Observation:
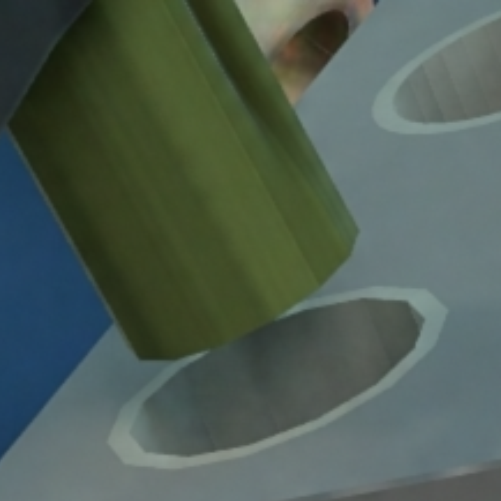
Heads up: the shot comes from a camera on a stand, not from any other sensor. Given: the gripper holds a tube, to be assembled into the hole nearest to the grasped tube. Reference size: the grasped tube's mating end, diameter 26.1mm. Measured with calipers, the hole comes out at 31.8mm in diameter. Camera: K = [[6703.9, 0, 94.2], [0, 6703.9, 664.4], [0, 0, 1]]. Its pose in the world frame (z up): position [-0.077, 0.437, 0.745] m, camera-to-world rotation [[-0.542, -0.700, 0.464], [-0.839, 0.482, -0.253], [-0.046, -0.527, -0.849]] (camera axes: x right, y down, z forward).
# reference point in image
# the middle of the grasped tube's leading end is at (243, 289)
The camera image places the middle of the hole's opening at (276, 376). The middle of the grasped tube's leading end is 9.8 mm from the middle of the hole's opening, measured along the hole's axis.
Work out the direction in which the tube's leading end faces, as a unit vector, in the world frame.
[-0.66, -0.09, -0.75]

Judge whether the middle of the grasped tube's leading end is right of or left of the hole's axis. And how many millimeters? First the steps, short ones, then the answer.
Leading end at (243, 289), hole at (276, 376)
Gap along the axis ≈ 9.8 mm
Pushed straight in, it lands at (279, 374)
Its miss has a component of 3.1 px right
Scale that way ≈ 10.0 px/mm
Offset = 3.1 / 10.0 = 0.3 mm
Answer: 0.3 mm right

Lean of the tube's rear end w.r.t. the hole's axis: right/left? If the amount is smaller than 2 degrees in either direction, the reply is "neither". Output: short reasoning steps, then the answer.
Leading end at (243, 289)
30 mm back along its center line: (102, 35)
If it were straight, that would be at (130, 22)
The difference has a component of 30.8 px left
At about 10.21 px/mm, that's 30.8 / 10.21 = 3.0 mm
Its rear end leans asin(3.0 / 30) = 6° that way, so its leading end points right
Answer: Left
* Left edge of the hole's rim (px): (130, 438)
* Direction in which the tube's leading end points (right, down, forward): [0.47, 0.81, 0.35]
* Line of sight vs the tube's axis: 71 degrees
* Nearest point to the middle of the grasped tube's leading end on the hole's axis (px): (240, 290)
